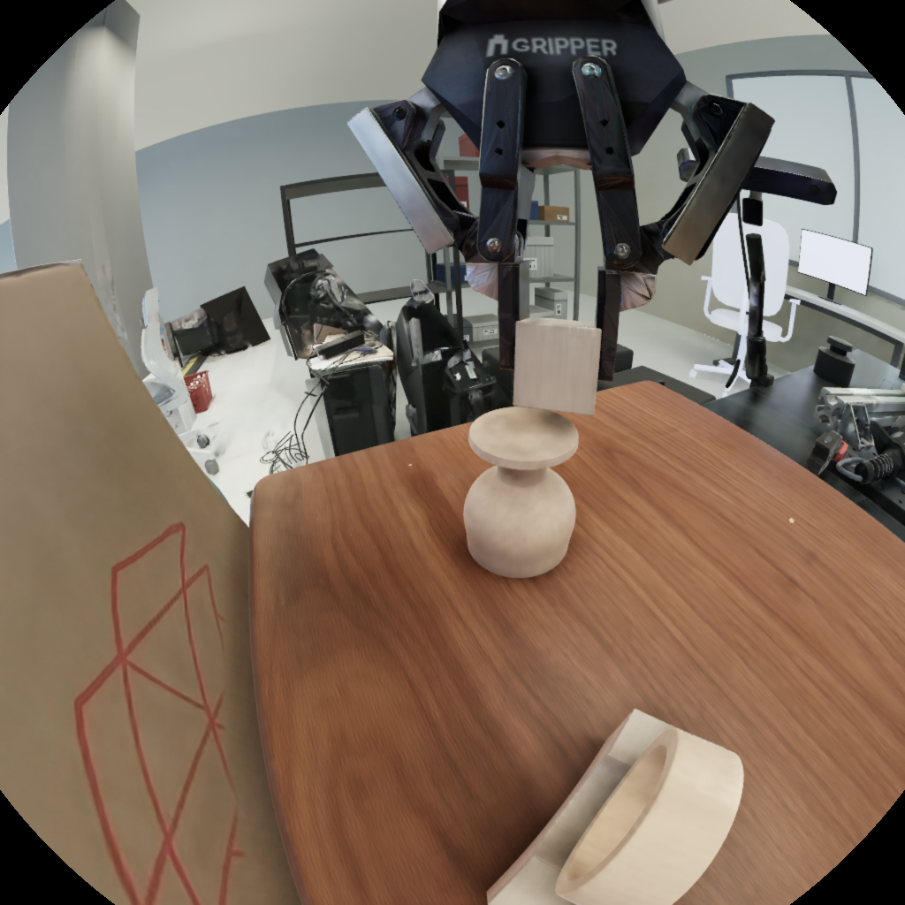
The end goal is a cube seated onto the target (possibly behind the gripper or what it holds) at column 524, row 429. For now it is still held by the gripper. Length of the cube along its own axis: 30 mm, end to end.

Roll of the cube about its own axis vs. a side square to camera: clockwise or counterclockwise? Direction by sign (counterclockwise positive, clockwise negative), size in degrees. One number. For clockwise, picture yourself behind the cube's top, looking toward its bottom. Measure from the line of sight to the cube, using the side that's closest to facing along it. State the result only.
-4.0

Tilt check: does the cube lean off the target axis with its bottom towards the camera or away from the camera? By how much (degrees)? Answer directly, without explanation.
9.0° towards

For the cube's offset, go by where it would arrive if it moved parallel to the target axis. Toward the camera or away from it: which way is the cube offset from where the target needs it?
Away

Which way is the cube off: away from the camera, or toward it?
away

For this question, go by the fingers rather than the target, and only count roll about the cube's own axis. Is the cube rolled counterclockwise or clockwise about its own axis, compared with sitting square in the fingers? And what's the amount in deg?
0.5° counterclockwise

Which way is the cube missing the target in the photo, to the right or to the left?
It's missing it to the right.

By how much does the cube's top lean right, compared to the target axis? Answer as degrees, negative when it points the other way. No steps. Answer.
1.6

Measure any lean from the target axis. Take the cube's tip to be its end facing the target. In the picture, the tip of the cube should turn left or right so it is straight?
right
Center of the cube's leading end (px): [556, 400]
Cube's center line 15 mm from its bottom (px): [560, 361]
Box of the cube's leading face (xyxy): [512, 387, 594, 417]
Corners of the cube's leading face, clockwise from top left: [526, 387], [594, 396], [593, 417], [512, 406]
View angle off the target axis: 60.8°
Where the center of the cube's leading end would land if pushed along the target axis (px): [555, 421]
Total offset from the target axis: 14 mm
